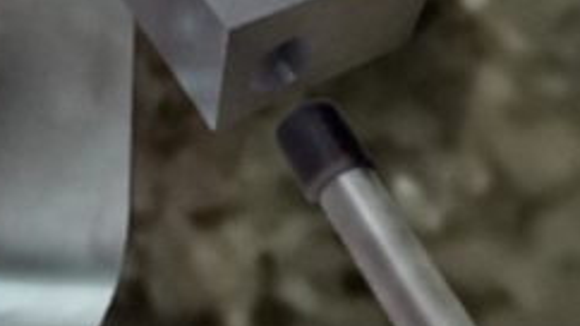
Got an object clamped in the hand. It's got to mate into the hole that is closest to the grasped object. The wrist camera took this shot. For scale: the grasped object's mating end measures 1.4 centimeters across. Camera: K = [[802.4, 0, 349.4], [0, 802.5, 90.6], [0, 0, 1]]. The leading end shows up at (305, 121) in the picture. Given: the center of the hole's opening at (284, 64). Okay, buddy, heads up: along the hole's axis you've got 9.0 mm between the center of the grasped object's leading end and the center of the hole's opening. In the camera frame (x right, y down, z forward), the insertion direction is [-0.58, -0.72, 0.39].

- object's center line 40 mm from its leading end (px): (409, 292)
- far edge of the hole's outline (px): (294, 78)
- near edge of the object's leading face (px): (292, 104)
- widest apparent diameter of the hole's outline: 78 px
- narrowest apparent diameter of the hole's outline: 36 px
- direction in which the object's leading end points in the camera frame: [-0.46, -0.69, 0.55]
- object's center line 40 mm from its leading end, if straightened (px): (432, 289)
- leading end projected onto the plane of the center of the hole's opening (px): (280, 88)
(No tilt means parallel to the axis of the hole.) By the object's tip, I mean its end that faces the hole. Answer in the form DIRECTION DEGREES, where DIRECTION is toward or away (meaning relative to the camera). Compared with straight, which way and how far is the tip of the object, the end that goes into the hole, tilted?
away 11
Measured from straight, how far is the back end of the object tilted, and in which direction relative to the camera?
11°, toward the camera
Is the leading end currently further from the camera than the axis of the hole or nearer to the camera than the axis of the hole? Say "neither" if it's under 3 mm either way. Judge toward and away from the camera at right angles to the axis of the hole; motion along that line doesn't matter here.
further
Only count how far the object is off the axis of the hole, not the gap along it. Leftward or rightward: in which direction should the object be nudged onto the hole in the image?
Rightward
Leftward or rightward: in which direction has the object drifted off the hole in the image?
Leftward
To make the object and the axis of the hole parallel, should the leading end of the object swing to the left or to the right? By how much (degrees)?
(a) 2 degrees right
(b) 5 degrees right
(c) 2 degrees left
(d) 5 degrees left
d
